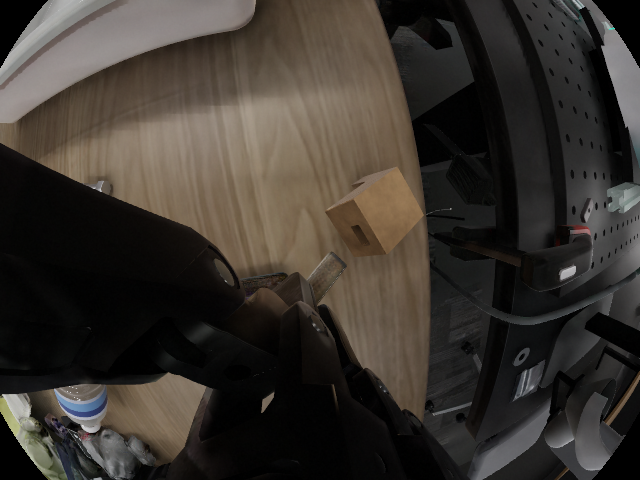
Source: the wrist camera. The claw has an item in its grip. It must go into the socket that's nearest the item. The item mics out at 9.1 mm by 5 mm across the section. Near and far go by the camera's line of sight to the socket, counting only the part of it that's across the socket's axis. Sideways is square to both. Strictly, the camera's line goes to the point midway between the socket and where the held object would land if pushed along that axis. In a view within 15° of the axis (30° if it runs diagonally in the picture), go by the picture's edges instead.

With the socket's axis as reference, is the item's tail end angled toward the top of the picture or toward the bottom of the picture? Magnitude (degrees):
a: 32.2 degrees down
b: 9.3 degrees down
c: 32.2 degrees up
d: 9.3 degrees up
b
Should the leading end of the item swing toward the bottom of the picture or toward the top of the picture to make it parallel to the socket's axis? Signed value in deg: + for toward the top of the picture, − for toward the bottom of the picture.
-9.3
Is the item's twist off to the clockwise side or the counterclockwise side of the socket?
counterclockwise
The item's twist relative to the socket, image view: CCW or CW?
CCW
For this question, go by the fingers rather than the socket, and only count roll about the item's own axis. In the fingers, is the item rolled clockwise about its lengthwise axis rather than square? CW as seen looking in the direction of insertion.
no
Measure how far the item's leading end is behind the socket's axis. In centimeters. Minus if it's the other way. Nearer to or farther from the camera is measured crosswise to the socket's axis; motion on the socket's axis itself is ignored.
0.95
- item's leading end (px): (337, 259)
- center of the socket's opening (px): (360, 235)
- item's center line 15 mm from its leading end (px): (316, 286)
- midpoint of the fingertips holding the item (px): (294, 309)
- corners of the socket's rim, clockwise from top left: (350, 226), (358, 224), (371, 245), (362, 246)
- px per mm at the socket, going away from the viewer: 1.4
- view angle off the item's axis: 64.3 degrees
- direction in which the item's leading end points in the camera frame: [0.59, -0.67, 0.45]
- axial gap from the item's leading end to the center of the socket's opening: 0.99 cm
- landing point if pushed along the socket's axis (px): (353, 245)
